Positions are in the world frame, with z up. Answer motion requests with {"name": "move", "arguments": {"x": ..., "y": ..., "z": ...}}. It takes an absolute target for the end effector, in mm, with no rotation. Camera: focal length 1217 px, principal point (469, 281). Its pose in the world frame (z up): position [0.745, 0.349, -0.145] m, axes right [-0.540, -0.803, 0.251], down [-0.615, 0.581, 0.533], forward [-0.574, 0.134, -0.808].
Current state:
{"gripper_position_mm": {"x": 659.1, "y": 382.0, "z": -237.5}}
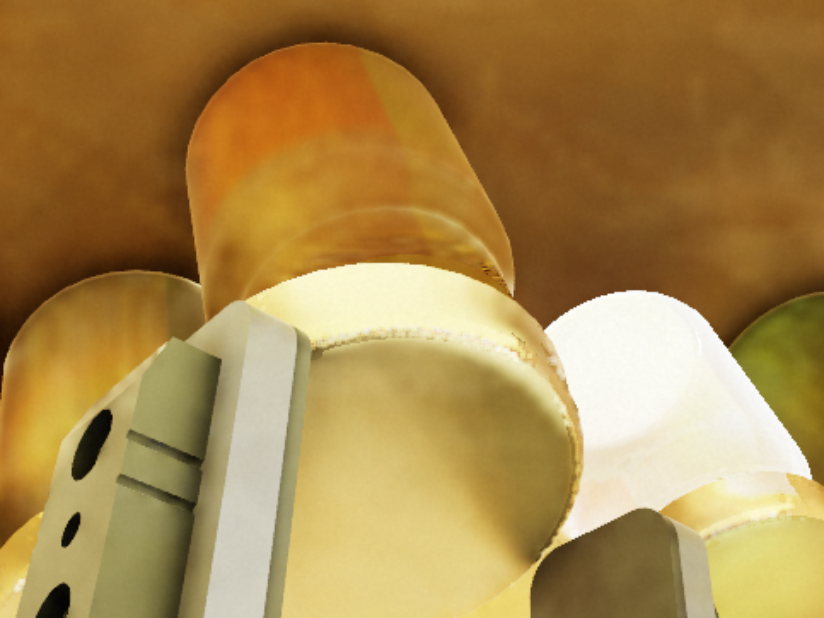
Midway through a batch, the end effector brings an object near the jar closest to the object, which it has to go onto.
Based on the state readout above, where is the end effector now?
{"x": 659.1, "y": 382.0, "z": -237.5}
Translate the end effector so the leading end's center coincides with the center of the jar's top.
{"name": "move", "arguments": {"x": 641.0, "y": 383.0, "z": -267.9}}
